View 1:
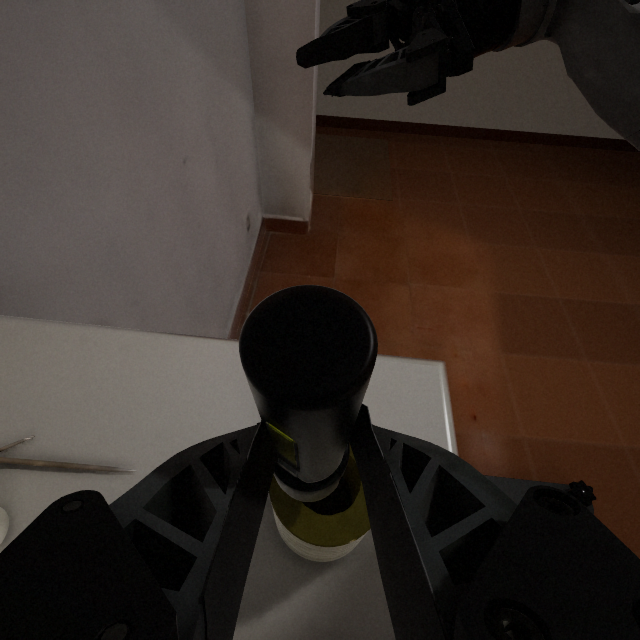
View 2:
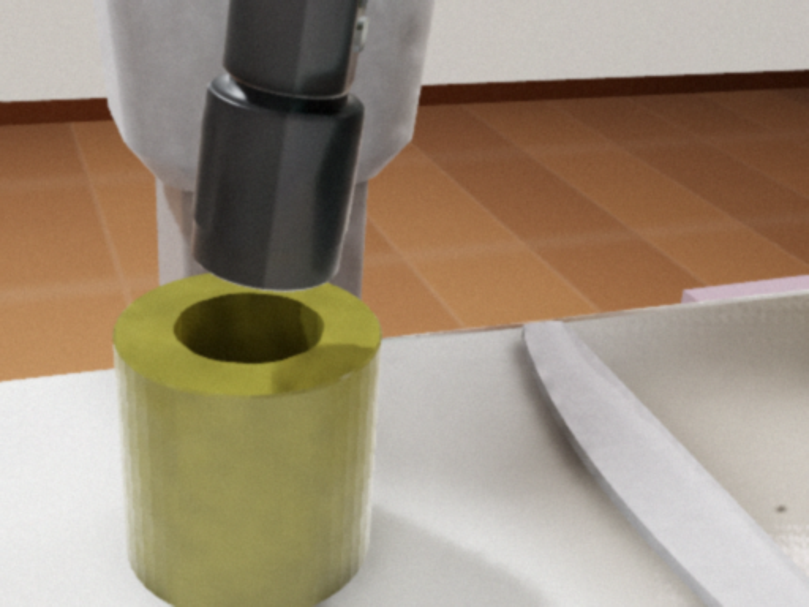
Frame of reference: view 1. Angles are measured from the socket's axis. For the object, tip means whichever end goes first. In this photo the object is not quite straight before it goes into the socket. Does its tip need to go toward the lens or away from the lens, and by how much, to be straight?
Toward the lens, 7°

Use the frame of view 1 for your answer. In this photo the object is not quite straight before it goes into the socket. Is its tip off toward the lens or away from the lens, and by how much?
Away from the lens, 7°

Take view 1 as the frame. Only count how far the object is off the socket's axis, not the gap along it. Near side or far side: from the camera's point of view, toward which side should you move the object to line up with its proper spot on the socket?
Far side

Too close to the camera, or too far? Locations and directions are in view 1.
Too close.

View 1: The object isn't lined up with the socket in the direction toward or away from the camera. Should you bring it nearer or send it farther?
Farther

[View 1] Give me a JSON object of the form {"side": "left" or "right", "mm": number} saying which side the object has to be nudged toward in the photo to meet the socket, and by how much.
{"side": "right", "mm": 9.7}

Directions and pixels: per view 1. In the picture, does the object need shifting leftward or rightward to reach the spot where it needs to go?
It needs shifting rightward.

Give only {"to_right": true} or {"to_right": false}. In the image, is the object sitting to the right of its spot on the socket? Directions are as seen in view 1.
{"to_right": false}
